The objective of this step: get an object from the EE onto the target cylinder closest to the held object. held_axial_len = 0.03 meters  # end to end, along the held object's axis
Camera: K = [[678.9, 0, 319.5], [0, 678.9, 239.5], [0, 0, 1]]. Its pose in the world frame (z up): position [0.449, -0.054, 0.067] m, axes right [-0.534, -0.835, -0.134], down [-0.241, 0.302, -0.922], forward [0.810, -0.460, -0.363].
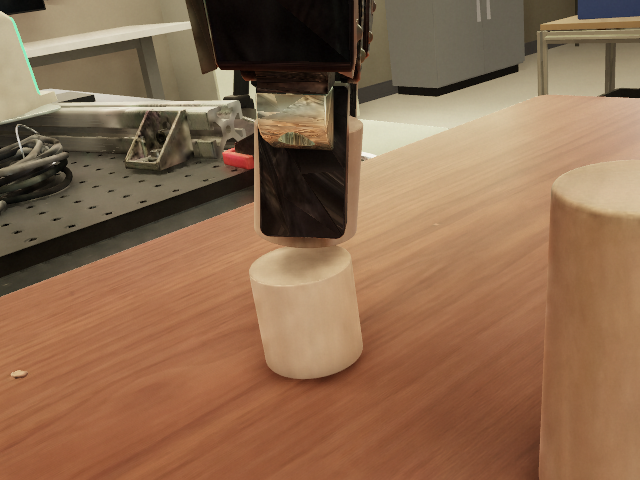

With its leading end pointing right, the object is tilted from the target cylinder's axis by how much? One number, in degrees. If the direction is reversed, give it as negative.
-9
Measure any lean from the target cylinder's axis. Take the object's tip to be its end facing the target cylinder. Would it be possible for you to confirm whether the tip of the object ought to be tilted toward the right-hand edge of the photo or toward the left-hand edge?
It ought to be tilted toward the right-hand edge.
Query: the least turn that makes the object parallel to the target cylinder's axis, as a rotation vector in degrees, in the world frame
[-7, 6, 0]
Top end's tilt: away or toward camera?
toward
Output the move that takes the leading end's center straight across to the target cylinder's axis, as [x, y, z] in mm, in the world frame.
[-0.6, 3.8, 0.0]
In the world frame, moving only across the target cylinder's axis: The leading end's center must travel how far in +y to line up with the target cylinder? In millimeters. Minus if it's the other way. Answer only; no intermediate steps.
3.8
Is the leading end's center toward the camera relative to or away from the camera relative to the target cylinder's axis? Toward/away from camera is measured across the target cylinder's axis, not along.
away
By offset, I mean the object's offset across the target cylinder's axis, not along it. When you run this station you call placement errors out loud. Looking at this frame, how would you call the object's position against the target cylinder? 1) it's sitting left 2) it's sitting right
2
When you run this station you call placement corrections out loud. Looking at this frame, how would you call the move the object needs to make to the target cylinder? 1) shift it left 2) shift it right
1
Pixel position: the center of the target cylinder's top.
(299, 262)
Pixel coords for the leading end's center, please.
(305, 227)
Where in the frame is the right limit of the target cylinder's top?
(351, 254)
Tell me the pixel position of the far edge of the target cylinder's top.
(297, 243)
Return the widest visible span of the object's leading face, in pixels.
102 px
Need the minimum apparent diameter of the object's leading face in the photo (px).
39 px
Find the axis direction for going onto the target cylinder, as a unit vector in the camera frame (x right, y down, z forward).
[0.13, 0.92, 0.36]
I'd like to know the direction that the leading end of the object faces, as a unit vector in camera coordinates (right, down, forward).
[-0.03, 0.92, 0.39]
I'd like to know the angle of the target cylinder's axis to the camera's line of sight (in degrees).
67°
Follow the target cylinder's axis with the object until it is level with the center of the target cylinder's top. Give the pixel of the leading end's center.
(310, 257)
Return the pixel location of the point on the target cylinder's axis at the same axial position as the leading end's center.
(295, 232)
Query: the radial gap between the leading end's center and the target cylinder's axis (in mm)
3.9 mm
